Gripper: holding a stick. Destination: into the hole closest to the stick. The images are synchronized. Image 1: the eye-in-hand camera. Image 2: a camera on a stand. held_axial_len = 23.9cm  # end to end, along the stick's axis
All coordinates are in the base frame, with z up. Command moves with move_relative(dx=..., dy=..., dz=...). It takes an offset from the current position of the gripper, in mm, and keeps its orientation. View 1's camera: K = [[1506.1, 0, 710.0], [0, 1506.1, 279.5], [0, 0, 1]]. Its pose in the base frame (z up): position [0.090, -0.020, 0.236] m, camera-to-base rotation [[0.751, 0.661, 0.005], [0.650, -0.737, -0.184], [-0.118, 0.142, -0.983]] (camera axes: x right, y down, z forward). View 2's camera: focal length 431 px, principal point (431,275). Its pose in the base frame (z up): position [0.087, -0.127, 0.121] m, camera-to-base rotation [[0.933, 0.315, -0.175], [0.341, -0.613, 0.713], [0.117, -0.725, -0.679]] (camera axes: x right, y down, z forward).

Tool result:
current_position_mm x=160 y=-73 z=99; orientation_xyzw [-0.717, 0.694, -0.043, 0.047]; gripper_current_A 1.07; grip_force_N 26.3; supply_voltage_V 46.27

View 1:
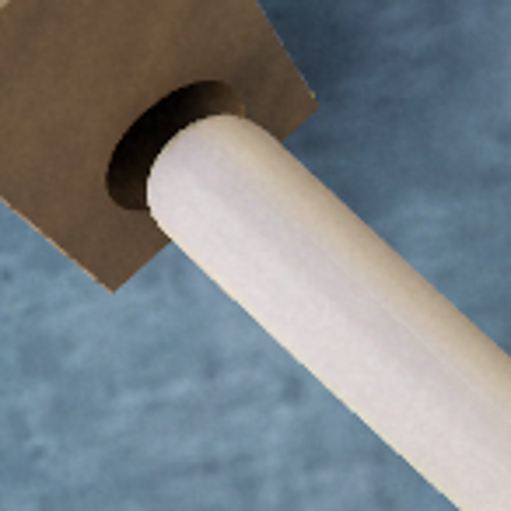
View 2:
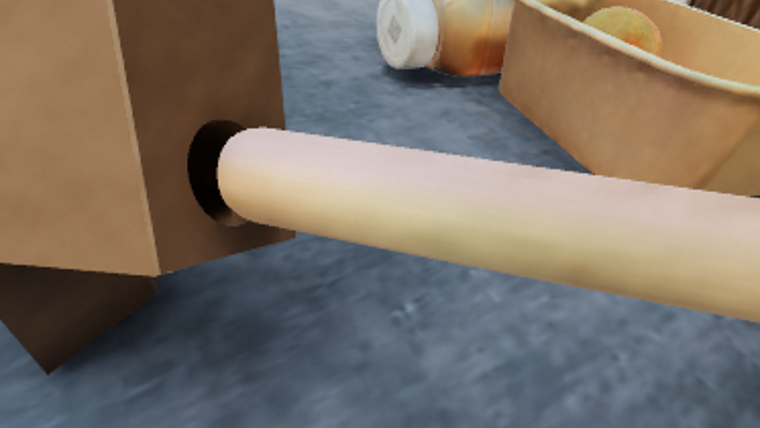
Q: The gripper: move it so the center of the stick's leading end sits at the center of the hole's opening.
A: move_relative(dx=-1, dy=0, dz=-1)
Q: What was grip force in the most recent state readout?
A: 26.3 N
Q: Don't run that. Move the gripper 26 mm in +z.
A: move_relative(dx=0, dy=0, dz=26)
